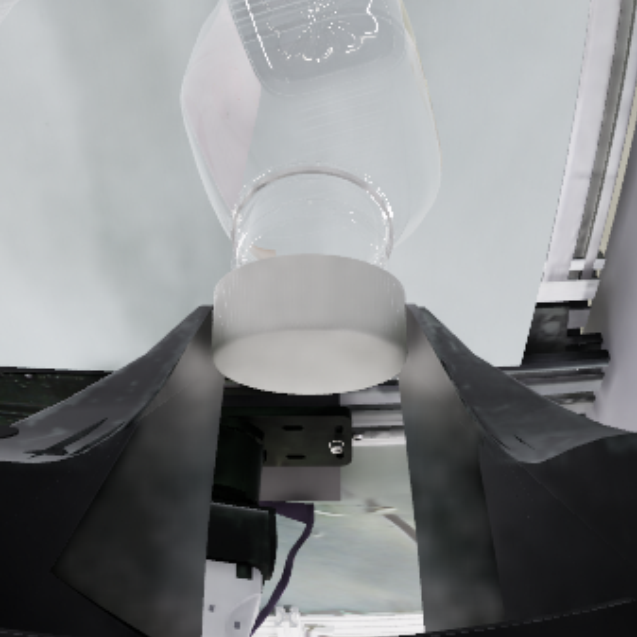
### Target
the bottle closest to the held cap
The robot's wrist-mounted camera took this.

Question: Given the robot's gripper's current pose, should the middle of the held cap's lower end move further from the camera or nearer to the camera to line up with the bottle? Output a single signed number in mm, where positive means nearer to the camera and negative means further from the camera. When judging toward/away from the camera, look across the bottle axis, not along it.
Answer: -4.7
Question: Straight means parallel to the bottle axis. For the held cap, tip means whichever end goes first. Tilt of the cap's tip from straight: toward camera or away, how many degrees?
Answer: Toward, 21.9°
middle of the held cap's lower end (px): (309, 300)
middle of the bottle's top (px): (311, 278)
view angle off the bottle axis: 40.7°
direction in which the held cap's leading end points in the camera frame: [0.01, -0.85, 0.53]
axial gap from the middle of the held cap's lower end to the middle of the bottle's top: 12.9 mm
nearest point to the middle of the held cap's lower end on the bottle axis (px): (310, 315)
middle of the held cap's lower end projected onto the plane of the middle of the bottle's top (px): (310, 263)
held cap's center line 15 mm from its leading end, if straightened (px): (308, 348)
